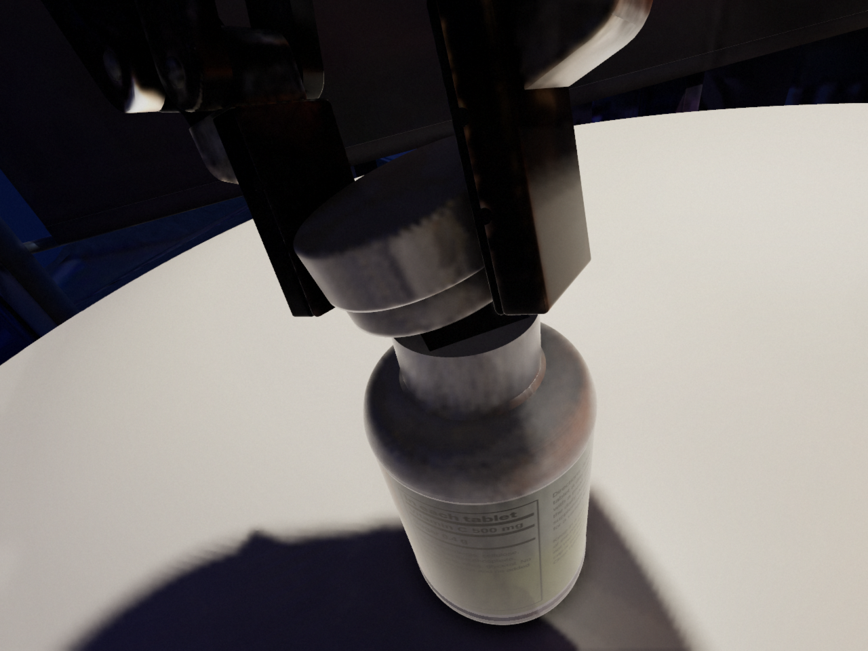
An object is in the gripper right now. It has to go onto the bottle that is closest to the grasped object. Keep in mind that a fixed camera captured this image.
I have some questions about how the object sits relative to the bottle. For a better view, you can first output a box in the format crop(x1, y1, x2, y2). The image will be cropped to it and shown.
crop(270, 130, 610, 470)
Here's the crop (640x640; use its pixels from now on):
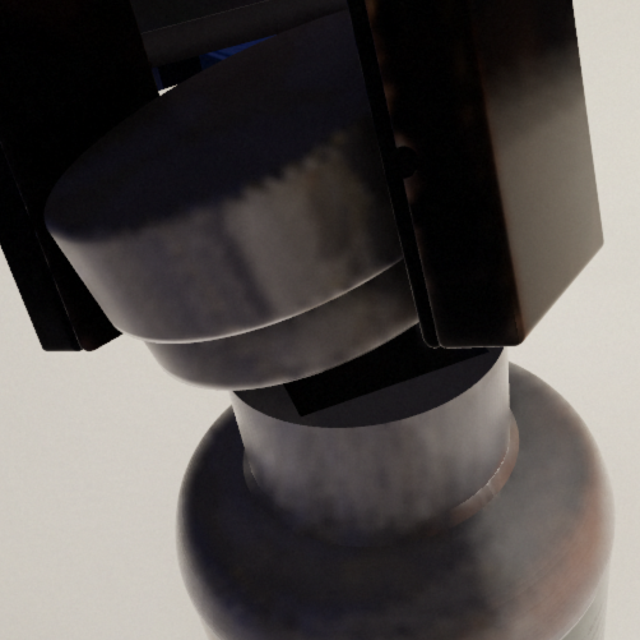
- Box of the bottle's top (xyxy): [219, 260, 506, 427]

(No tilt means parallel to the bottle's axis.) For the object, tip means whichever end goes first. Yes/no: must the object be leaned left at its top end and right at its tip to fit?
no

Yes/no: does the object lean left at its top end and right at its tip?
yes

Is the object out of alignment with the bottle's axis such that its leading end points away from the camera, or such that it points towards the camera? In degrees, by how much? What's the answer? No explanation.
Towards, 1 degree
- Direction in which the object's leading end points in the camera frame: [0.40, 0.74, 0.54]
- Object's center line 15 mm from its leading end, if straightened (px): [288, 111]
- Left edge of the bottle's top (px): [219, 357]
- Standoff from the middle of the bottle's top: 12 mm

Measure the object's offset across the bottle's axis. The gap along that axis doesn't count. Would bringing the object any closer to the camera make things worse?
Yes
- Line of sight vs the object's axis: 64 degrees
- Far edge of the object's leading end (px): [308, 191]
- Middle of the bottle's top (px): [360, 333]
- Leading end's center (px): [317, 263]
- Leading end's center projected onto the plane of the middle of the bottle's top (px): [335, 364]
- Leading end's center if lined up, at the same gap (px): [344, 234]
